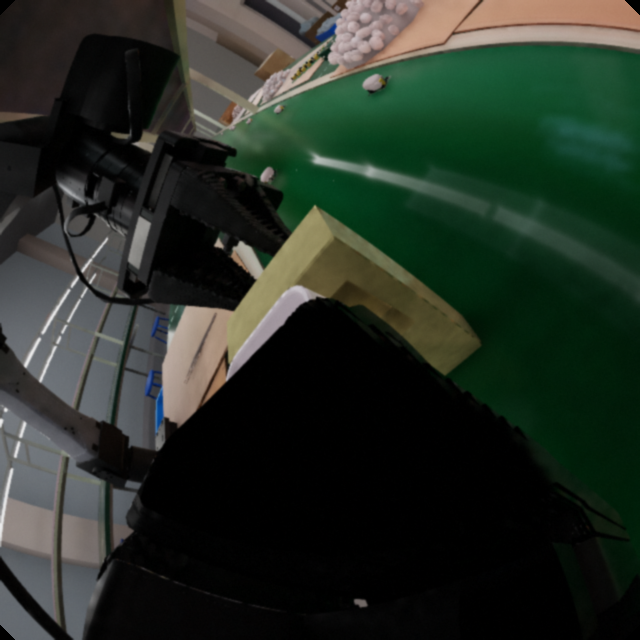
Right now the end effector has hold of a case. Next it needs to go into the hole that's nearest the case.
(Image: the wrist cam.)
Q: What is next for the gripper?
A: Shift the case 13.2 mm right and 20.4 mm to the far side. Then guide it straight in.

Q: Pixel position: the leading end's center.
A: [310, 345]

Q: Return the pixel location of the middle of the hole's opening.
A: [346, 341]

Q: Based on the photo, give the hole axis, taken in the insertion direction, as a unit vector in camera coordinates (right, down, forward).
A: [-0.24, -0.68, 0.69]

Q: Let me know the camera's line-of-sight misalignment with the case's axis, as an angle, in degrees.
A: 50

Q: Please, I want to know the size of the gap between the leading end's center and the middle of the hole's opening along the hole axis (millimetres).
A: 12.7

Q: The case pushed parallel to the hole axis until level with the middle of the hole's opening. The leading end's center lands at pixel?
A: [302, 320]
